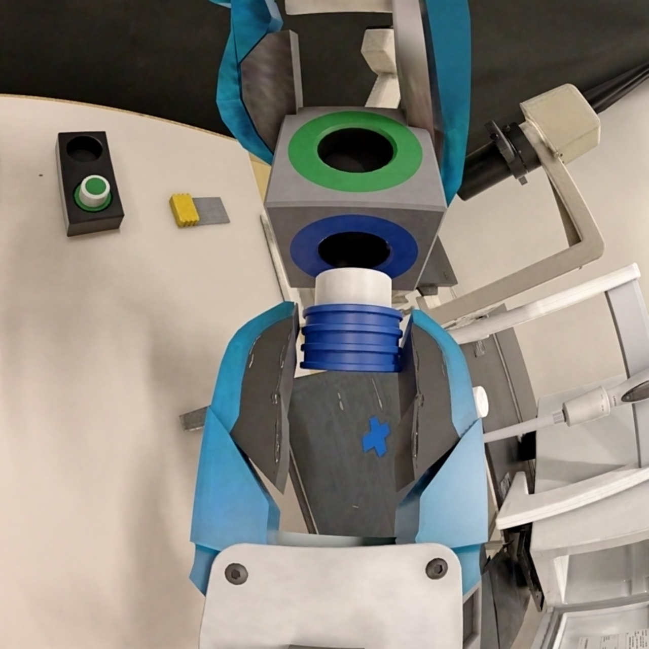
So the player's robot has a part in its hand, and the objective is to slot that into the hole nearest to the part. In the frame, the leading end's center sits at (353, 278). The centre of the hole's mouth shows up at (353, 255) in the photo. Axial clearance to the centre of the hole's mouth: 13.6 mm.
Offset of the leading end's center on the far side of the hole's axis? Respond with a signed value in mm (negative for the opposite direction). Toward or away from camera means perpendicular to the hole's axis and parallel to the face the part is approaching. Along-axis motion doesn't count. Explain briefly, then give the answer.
Leading end at (353, 278), hole at (353, 255)
Gap along the axis ≈ 13.6 mm
Pushed straight in, it lands at (353, 251)
Its miss has a component of 3.7 px nearer to the camera
Scale that way ≈ 1.21 px/mm
Offset = 3.7 / 1.21 = 3.1 mm
Final answer: -3.1
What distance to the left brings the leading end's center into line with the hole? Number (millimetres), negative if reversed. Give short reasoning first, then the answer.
Leading end at (353, 278), hole at (353, 255)
Gap along the axis ≈ 13.6 mm
Pushed straight in, it lands at (353, 251)
Its miss has a component of 0.1 px to the right
Scale that way ≈ 2.23 px/mm
Offset = 0.1 / 2.23 = 0.0 mm
Final answer: 0.0
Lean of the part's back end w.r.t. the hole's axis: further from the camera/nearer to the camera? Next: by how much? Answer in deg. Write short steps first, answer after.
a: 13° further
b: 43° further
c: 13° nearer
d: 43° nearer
Leading end at (353, 278)
30 mm back along its center line: (351, 348)
If it were straight, that would be at (352, 345)
The difference has a component of 5.1 px further from the camera
At about 0.73 px/mm, that's 5.1 / 0.73 = 7.0 mm
Its back end leans asin(7.0 / 30) = 13° that way, so its leading end points nearer to the camera
Final answer: a
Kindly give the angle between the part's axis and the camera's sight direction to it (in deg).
75°
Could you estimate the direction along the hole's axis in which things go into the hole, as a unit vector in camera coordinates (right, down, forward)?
[0.05, -0.93, 0.35]
